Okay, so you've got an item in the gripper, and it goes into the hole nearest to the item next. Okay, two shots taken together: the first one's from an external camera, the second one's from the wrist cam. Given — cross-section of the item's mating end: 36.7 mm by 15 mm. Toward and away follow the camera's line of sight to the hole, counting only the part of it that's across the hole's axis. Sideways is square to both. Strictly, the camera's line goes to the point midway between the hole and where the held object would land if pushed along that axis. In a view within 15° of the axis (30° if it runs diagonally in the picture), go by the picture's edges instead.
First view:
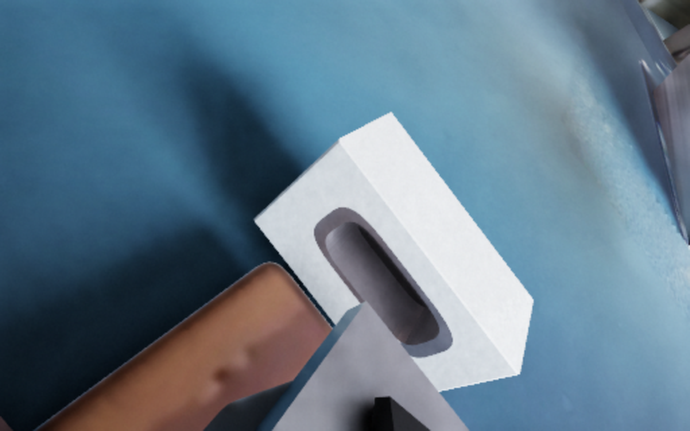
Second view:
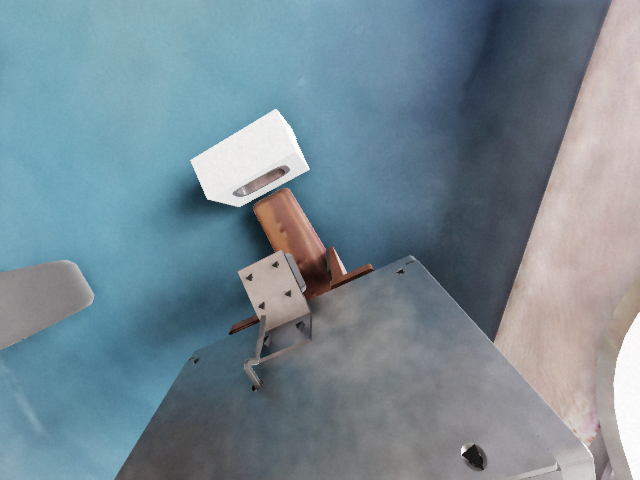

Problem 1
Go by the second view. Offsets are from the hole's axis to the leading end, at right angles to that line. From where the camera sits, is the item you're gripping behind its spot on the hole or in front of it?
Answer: Behind

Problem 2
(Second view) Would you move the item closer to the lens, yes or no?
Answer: Yes

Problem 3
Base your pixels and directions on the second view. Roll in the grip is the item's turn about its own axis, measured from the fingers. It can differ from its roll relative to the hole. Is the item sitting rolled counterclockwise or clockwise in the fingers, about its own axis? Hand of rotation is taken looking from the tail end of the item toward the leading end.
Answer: Clockwise

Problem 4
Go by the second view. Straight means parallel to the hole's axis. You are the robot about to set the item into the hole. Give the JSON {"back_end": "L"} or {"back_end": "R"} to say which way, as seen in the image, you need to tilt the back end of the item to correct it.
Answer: {"back_end": "L"}

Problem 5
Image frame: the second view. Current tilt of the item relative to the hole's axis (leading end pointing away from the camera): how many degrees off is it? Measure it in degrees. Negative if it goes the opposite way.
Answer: -11

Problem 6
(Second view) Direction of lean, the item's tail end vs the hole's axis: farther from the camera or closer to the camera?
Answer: Farther

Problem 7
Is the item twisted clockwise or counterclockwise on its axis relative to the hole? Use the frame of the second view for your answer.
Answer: Clockwise

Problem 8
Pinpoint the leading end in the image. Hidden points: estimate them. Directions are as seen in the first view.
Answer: (306, 304)

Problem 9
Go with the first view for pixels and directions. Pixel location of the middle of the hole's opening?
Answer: (380, 285)

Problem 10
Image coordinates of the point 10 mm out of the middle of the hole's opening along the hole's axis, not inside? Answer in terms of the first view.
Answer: (363, 308)

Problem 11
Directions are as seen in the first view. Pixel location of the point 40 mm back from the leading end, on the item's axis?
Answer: (192, 418)

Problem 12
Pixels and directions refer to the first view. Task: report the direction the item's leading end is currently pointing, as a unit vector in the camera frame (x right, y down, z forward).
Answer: [0.59, -0.51, 0.62]

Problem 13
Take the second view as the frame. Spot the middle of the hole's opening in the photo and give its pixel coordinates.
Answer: (261, 182)

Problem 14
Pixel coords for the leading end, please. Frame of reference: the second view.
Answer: (269, 195)

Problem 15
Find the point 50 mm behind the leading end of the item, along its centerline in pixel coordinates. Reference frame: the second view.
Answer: (297, 246)

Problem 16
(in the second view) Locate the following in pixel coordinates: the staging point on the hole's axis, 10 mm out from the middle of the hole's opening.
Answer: (267, 194)

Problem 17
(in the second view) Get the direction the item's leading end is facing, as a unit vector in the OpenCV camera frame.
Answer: [-0.47, -0.87, -0.15]

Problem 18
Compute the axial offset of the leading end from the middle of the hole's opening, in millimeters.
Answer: 3.2 mm

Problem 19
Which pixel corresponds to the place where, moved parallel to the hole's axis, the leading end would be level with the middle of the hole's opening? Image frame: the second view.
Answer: (268, 192)

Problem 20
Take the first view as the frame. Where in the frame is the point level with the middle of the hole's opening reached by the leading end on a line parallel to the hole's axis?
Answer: (312, 298)
